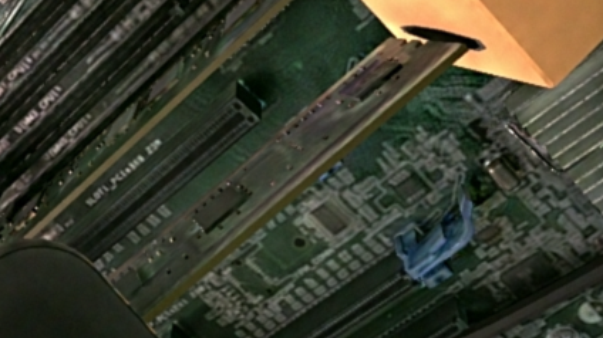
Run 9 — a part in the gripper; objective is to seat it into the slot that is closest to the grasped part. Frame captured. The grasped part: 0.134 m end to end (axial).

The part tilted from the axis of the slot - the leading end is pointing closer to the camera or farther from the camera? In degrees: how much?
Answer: 6° farther
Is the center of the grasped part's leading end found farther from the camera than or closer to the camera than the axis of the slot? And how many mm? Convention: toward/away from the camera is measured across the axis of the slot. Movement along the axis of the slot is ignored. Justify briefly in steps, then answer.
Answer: Leading end at [425, 43], slot at [438, 36]
Gap along the axis ≈ 2.1 mm
Pushed straight in, it lands at [434, 34]
Its miss has a component of 1.0 px farther from the camera
Scale that way ≈ 1.31 px/mm
Offset = 1.0 / 1.31 = 0.8 mm
Answer: 0.8 mm farther
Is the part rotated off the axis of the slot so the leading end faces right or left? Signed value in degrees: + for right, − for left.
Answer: 5
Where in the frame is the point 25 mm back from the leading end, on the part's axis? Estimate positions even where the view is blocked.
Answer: [319, 133]
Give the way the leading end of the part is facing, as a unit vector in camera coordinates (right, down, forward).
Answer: [0.76, -0.65, -0.04]
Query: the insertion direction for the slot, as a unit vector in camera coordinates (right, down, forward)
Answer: [0.69, -0.72, -0.13]
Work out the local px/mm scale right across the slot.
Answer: 5.6
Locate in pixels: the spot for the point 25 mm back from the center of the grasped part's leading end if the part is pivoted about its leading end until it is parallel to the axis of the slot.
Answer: [327, 144]
